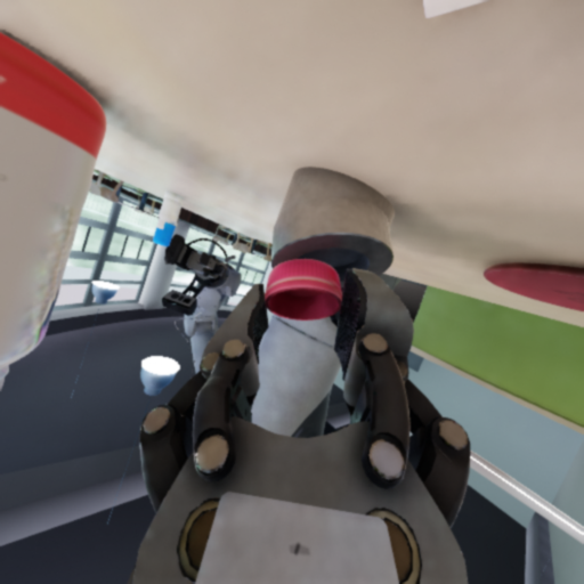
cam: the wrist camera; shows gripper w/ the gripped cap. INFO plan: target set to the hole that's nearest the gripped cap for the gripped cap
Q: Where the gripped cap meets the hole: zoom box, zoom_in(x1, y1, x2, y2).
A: zoom_in(140, 190, 380, 430)
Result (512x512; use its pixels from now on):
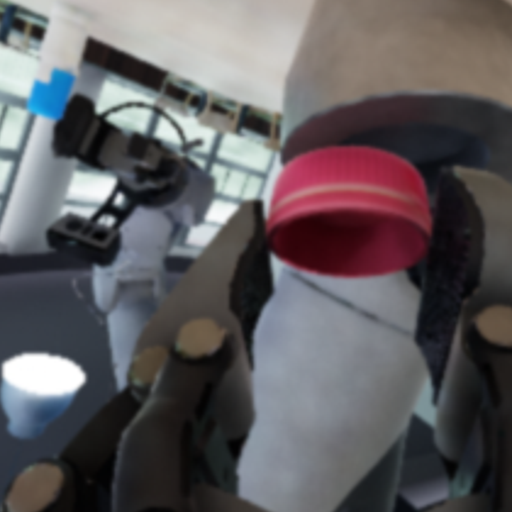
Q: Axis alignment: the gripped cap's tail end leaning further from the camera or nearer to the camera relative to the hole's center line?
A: nearer
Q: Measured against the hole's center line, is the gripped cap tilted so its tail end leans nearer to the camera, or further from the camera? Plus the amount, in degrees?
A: nearer, 8°
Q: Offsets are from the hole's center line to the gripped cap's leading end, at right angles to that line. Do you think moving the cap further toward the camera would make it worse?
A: No
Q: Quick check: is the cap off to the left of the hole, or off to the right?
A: It's off to the left.
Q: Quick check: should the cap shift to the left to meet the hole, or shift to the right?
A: It should shift to the right.
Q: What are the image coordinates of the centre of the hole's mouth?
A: [405, 164]
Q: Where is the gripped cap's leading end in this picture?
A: [349, 187]
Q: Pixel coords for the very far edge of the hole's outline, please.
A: [402, 196]
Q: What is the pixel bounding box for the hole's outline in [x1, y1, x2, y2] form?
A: [325, 123, 489, 196]
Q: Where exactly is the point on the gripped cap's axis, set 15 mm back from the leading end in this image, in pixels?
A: [348, 237]
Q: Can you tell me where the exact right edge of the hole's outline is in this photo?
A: [488, 162]
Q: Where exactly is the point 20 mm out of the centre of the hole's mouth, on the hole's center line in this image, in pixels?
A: [408, 237]
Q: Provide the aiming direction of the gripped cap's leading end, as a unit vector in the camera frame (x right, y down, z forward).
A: [0.04, -0.88, 0.48]
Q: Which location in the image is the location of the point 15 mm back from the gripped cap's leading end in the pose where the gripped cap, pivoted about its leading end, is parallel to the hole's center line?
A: [348, 241]
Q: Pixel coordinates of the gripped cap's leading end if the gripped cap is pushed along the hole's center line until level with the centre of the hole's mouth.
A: [349, 171]
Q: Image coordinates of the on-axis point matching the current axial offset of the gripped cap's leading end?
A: [406, 181]
